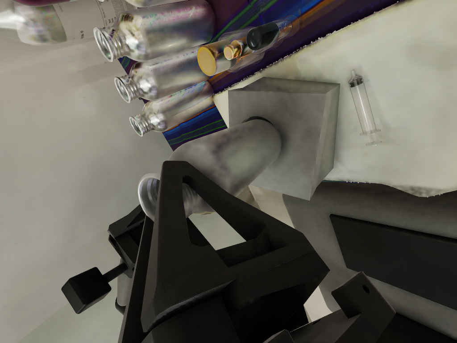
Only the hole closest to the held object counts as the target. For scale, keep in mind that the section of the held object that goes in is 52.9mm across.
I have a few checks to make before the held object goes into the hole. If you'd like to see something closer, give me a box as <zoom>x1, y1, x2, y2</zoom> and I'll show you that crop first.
<zoom>110, 40, 310, 240</zoom>
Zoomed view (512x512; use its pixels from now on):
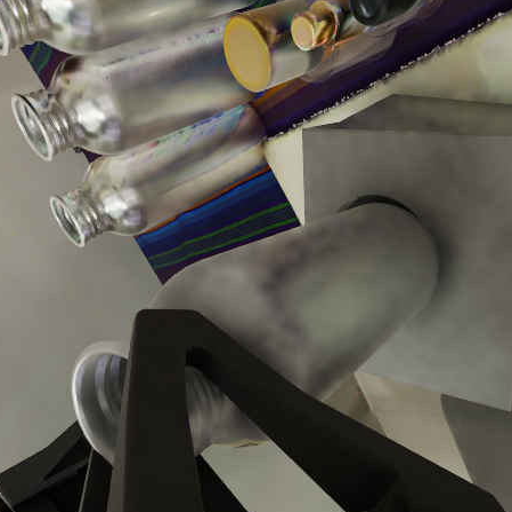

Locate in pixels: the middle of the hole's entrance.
[375, 254]

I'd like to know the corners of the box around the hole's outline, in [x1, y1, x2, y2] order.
[324, 194, 432, 310]

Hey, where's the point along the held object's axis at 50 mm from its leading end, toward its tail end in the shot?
[330, 295]

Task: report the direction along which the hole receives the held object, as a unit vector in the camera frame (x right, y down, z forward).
[0.53, -0.38, 0.76]

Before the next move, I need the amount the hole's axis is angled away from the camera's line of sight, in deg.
29.9°

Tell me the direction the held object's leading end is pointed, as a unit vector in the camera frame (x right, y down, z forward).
[0.48, -0.34, 0.81]

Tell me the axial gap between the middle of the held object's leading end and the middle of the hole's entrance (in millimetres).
9.0 mm

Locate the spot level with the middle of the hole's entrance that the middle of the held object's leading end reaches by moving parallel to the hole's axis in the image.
[389, 258]

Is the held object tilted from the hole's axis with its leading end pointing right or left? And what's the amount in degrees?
left, 3.2°

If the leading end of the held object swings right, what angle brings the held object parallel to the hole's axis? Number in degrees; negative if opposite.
3.2

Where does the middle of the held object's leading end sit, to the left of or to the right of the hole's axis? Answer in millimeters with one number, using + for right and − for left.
6.8

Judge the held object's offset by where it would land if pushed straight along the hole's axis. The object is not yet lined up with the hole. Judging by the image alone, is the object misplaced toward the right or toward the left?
Toward the right

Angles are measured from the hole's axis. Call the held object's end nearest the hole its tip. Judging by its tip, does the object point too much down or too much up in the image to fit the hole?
down

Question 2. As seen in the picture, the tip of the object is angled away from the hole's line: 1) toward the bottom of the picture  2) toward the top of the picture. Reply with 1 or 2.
1
